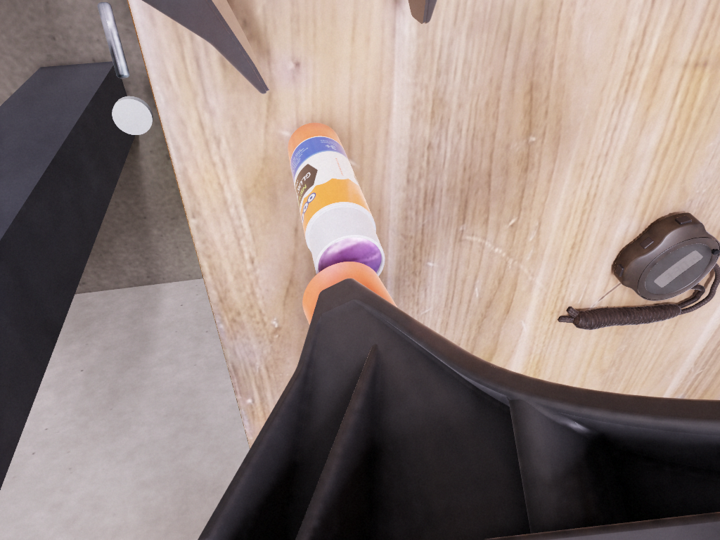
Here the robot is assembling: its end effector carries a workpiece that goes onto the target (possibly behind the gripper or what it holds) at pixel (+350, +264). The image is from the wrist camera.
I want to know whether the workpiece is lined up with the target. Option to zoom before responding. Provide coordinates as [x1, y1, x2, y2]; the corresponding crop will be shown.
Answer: [290, 210, 460, 380]
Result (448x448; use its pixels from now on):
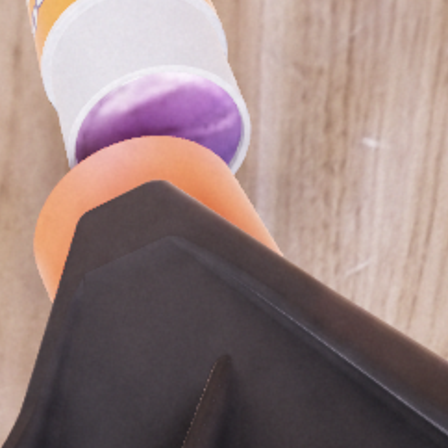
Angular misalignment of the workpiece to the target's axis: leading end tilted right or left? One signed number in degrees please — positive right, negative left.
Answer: -8
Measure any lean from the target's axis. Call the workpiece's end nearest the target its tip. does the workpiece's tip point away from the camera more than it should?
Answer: yes
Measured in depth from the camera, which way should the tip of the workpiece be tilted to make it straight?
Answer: Toward the camera
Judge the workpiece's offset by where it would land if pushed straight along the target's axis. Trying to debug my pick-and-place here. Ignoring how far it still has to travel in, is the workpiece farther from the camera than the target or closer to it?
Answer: Farther
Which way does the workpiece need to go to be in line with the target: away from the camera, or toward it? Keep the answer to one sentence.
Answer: It needs to go toward the camera.
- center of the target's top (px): [160, 144]
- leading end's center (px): [139, 229]
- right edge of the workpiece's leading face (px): [239, 191]
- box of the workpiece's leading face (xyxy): [33, 135, 240, 315]
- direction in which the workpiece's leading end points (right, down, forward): [-0.31, -0.51, 0.80]
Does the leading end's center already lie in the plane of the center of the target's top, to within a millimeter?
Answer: no
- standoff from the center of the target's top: 11.9 mm
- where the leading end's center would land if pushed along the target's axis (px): [124, 170]
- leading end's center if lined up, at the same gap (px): [178, 202]
